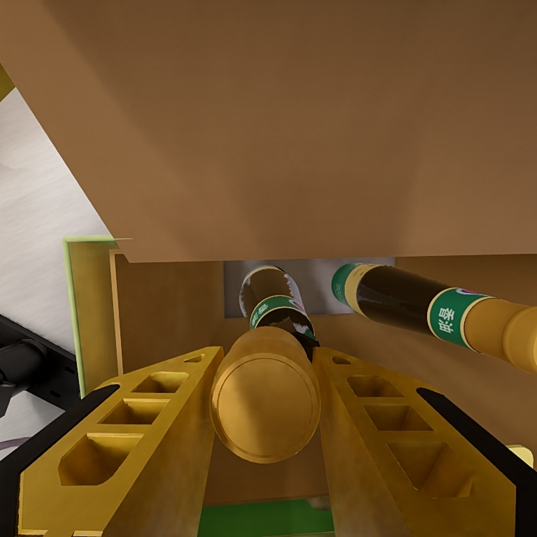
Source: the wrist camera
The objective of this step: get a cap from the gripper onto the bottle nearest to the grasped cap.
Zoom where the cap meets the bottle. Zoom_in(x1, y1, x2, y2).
zoom_in(140, 250, 350, 460)
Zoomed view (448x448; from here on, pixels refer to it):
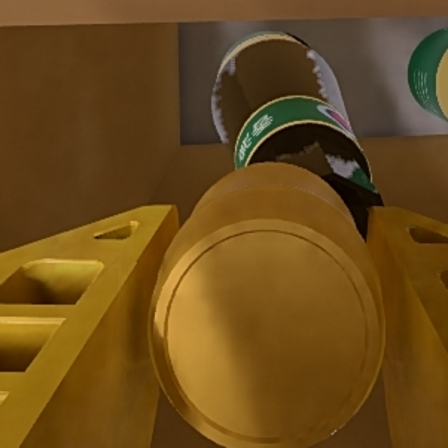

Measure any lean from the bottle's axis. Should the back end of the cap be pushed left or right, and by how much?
Right, 3°

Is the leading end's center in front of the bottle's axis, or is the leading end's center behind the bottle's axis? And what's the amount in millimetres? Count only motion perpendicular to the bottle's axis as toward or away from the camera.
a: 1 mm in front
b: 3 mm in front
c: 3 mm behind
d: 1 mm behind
b

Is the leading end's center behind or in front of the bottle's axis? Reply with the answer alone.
In front

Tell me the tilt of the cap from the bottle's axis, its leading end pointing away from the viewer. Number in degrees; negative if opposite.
9

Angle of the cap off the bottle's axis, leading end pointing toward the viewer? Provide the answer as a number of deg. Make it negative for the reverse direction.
-9

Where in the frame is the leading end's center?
(271, 249)

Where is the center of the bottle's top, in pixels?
(327, 241)

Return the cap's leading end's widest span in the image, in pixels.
178

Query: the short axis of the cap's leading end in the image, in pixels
171

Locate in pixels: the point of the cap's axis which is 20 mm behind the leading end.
(268, 291)

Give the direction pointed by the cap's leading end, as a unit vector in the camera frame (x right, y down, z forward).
[0.02, 0.07, 1.00]

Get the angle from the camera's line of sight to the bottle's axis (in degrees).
26

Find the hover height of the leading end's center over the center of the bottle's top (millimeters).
4

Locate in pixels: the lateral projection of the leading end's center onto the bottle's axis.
(330, 250)

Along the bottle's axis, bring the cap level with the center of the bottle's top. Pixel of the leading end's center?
(270, 240)

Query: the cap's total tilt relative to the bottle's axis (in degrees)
9
